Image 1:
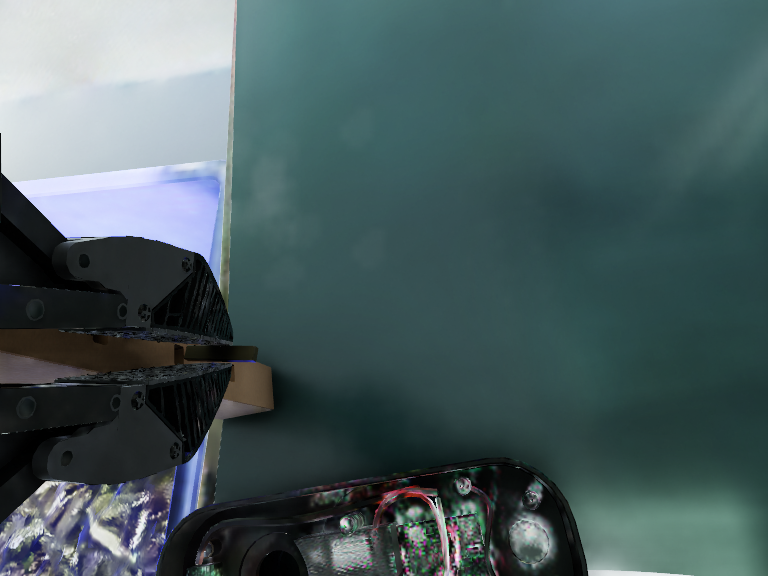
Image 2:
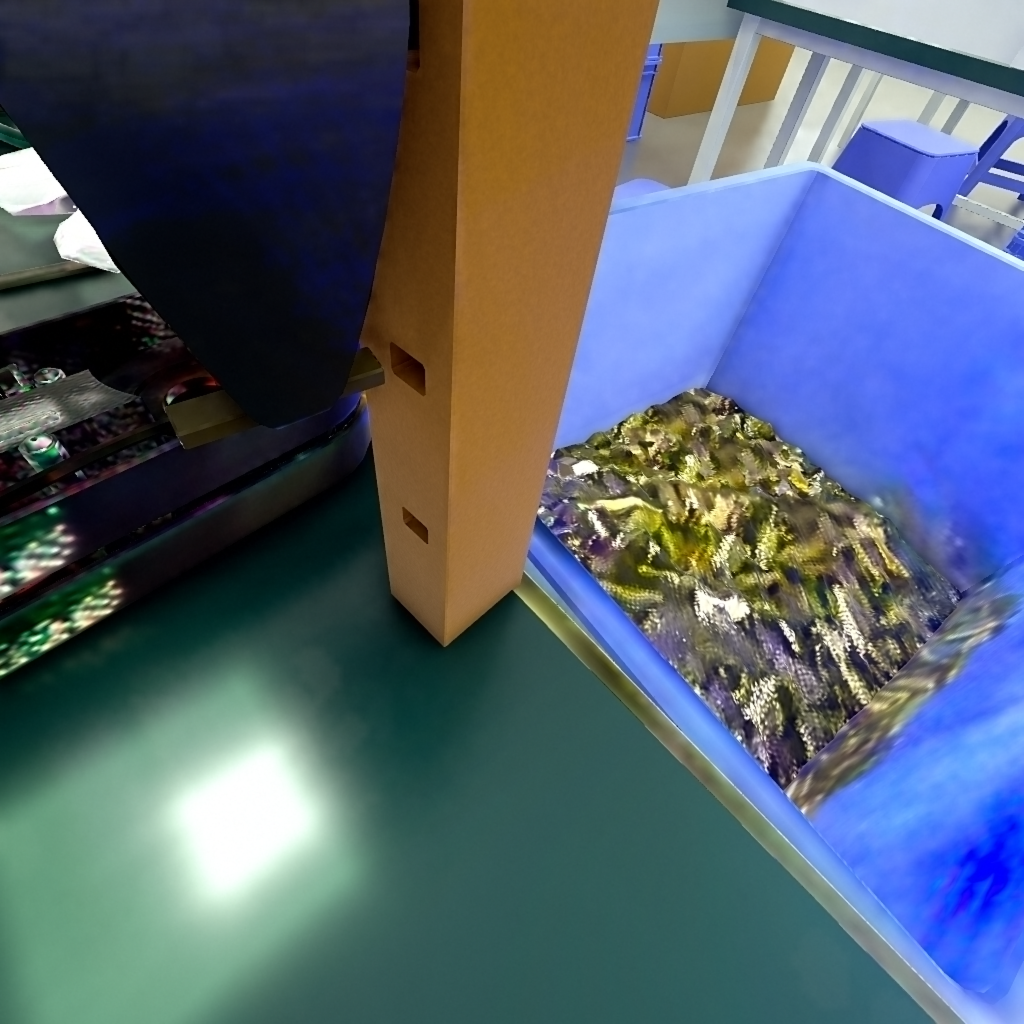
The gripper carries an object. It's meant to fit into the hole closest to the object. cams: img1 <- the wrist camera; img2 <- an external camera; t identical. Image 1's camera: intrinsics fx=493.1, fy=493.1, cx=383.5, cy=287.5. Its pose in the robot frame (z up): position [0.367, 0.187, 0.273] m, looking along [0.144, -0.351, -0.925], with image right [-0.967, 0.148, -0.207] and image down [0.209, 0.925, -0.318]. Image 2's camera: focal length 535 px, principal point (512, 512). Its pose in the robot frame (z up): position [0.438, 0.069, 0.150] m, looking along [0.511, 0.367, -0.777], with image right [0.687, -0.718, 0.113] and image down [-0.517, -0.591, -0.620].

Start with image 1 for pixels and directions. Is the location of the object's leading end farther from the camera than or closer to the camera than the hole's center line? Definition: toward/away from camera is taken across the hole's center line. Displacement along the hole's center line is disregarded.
Closer
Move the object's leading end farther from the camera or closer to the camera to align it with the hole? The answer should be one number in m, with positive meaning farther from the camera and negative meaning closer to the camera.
0.003
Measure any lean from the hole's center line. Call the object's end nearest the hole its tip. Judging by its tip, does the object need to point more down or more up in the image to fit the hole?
down
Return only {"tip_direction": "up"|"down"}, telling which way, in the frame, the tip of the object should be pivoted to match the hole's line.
{"tip_direction": "down"}
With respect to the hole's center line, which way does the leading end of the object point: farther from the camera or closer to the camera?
Farther
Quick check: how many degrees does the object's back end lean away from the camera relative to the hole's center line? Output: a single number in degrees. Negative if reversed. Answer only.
-2
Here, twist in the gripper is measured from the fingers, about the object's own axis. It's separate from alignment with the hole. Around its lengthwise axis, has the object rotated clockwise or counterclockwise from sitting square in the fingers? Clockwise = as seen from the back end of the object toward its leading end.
Clockwise
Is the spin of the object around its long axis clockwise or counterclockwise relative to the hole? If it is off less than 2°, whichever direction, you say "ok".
Clockwise
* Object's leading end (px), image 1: (187, 353)
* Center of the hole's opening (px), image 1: (179, 355)
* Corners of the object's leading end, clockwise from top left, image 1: (186, 344), (191, 347), (187, 361), (183, 359)
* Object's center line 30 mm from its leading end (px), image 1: (256, 354)
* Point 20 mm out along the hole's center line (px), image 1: (223, 346)
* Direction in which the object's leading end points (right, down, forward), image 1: [-0.98, 0.01, 0.19]
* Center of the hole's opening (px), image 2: (407, 369)
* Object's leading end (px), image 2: (377, 364)
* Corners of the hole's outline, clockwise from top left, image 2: (389, 339), (425, 366), (425, 398), (391, 372)
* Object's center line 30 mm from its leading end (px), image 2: (174, 428)
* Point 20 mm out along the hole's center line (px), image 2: (302, 420)
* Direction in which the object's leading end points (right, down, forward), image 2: [0.82, -0.40, 0.41]
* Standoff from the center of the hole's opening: 0.006 m
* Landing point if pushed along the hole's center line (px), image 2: (404, 352)
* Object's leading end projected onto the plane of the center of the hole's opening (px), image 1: (174, 355)
